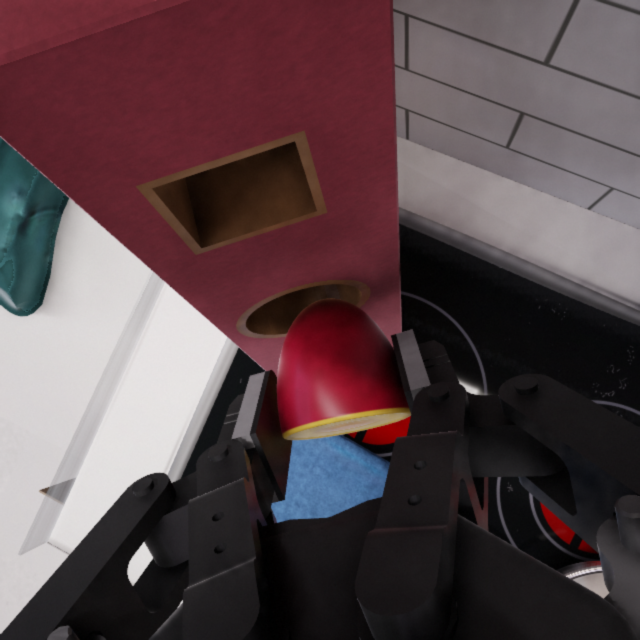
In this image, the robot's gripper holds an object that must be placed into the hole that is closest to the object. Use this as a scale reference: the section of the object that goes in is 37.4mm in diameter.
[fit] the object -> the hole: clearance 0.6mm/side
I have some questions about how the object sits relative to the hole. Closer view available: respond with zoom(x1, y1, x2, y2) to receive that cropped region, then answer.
zoom(190, 170, 480, 460)
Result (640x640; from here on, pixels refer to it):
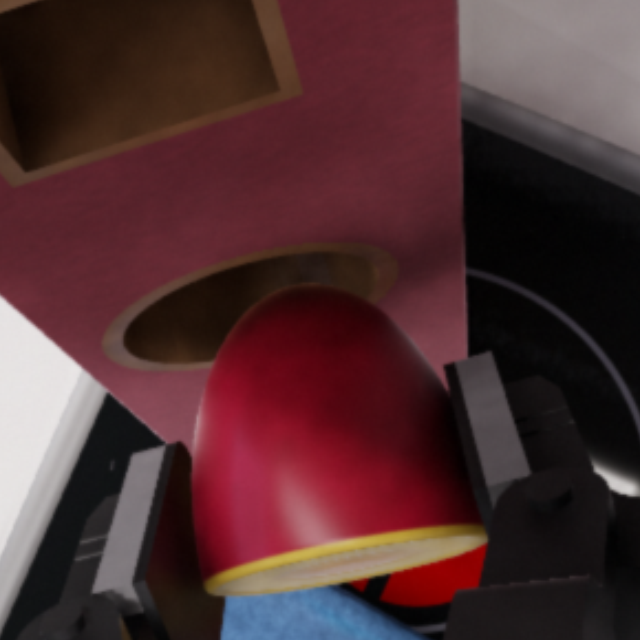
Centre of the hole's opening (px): (252, 311)
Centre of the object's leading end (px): (295, 288)
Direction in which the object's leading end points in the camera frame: [-0.18, -0.94, 0.29]
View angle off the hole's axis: 71 degrees

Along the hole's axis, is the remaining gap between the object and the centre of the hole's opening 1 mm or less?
Yes
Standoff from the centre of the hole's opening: 0.6 mm
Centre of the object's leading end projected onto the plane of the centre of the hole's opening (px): (294, 284)

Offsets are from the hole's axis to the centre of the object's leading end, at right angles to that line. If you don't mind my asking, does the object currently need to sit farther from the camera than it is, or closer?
farther

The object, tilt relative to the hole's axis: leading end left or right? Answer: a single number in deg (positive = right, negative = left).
5

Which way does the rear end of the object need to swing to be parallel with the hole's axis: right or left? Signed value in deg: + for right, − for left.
5
